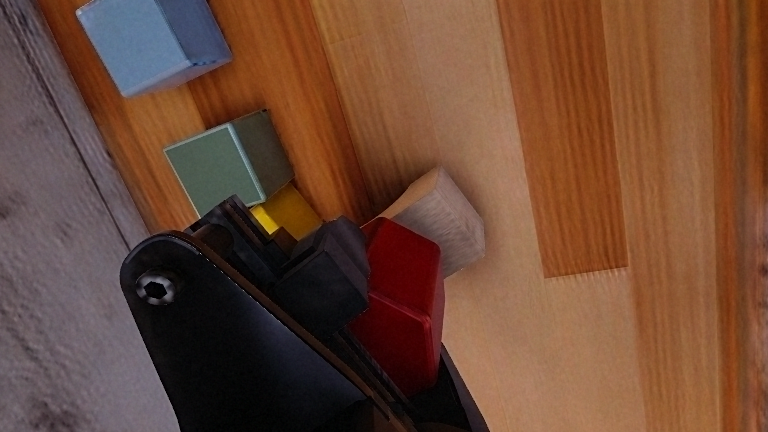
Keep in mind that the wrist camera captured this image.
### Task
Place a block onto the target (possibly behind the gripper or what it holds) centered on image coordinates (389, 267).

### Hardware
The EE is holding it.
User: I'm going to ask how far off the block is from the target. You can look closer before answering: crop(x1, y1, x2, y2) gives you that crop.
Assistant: crop(220, 120, 530, 430)
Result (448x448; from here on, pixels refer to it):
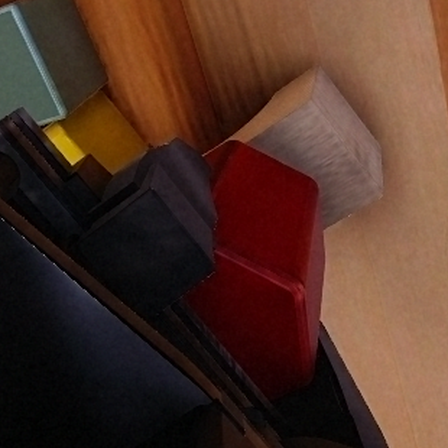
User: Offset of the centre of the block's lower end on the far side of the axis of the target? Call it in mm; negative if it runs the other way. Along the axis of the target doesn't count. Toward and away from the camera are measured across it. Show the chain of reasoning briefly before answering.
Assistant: Leading end at (241, 222), target at (244, 212)
Gap along the axis ≈ 7.7 mm
Pushed straight on, it lands at (246, 206)
Its miss has a component of 6.6 px nearer to the camera
Scale that way ≈ 3.53 px/mm
Offset = 6.6 / 3.53 = 1.9 mm
So: -1.9
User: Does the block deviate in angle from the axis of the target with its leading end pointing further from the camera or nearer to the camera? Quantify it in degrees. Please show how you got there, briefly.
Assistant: If it were straight, the block would be seen about 32° from end-on
It's seen about 31° from end-on
Its tail end leans 32 - 31 = 1° nearer to the camera, so its leading end points further from the camera
So: Further, 1 degree
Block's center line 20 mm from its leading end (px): (224, 270)
